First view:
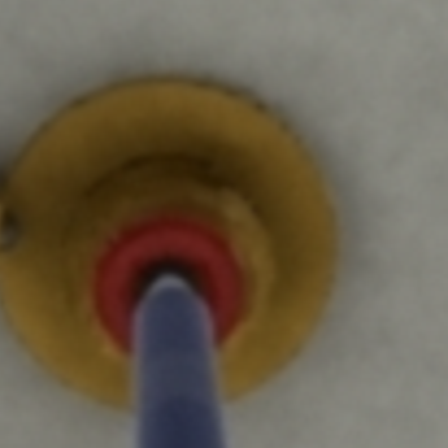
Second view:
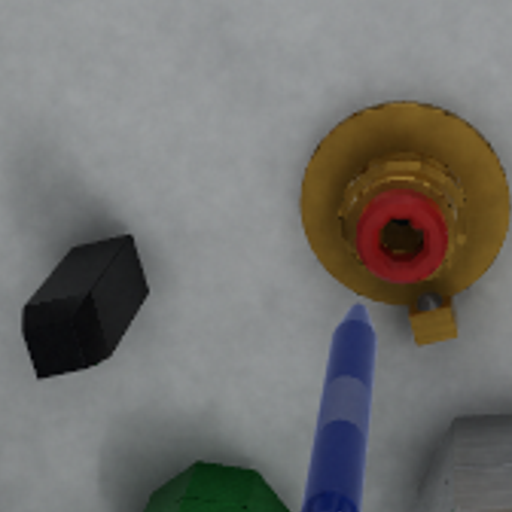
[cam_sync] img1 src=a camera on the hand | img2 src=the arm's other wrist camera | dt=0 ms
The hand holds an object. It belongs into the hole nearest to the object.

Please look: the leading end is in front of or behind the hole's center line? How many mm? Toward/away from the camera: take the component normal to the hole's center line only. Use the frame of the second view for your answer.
4.4 mm behind
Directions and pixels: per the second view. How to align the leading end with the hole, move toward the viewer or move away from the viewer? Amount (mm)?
4.4 mm toward
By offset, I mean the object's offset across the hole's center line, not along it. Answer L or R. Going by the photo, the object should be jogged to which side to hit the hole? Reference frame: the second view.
R
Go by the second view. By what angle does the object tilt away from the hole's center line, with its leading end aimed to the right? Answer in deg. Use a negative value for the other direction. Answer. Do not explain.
-1
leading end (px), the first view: (169, 290)
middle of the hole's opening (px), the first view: (169, 295)
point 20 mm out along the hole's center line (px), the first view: (175, 348)
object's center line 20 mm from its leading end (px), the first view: (174, 354)
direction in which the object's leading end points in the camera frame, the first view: [-0.02, -0.29, 0.96]
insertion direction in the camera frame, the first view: [-0.03, -0.27, 0.96]
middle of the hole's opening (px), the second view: (401, 242)
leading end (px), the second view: (358, 312)
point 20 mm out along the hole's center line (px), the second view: (395, 287)
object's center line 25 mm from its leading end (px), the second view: (348, 386)
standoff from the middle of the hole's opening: 22.8 mm
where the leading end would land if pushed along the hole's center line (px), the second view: (368, 258)
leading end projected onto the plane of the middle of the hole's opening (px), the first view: (164, 235)
